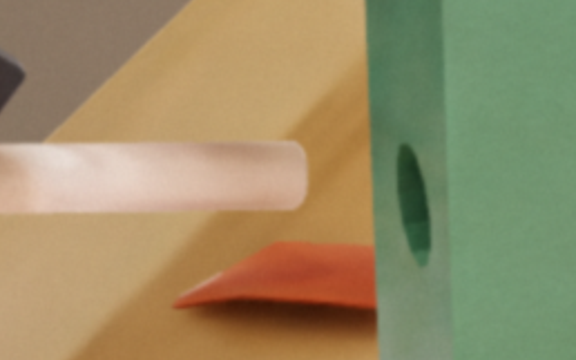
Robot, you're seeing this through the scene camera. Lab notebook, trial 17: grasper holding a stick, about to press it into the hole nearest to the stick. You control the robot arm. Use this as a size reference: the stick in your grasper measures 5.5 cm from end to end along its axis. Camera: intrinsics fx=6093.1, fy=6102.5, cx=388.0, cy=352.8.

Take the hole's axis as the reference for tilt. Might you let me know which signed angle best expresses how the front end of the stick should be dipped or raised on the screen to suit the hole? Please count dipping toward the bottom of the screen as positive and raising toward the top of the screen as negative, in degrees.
-8°

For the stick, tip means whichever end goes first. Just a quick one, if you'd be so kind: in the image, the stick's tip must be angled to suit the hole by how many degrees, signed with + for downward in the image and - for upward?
-8°

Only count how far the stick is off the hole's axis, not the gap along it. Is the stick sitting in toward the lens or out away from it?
in

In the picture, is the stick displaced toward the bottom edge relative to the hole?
No

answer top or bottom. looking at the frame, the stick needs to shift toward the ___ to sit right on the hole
bottom

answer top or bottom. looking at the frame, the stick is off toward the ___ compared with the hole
top
